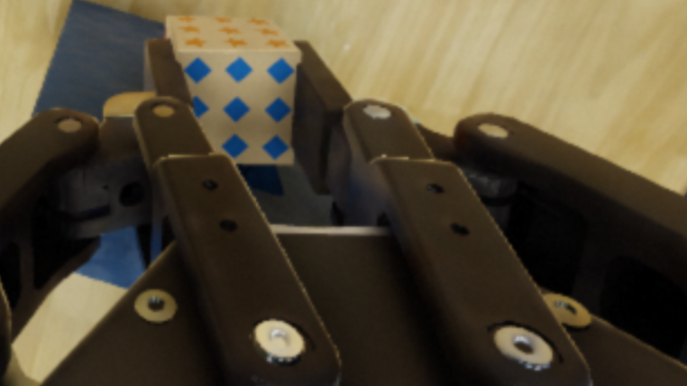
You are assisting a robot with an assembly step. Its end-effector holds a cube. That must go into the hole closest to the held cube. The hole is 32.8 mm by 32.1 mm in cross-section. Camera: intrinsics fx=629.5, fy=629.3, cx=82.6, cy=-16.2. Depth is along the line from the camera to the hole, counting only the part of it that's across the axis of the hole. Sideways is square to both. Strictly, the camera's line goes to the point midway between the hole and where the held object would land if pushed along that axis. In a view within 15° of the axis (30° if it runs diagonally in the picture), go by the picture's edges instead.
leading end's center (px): (221, 139)
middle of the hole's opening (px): (219, 144)
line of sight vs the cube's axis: 65 degrees
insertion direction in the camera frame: [-0.26, 0.90, 0.35]
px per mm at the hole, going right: 3.7
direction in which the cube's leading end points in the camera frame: [-0.03, 0.98, 0.22]
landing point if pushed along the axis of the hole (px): (215, 155)

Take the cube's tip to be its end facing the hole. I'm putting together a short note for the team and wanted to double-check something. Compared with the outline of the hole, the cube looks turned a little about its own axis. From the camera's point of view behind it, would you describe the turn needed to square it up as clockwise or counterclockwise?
Clockwise

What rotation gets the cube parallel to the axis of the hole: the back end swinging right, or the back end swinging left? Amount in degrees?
right, 16 degrees

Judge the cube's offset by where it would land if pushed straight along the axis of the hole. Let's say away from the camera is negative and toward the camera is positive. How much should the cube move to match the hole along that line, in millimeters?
-6 mm
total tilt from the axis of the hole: 16 degrees
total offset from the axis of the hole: 6 mm
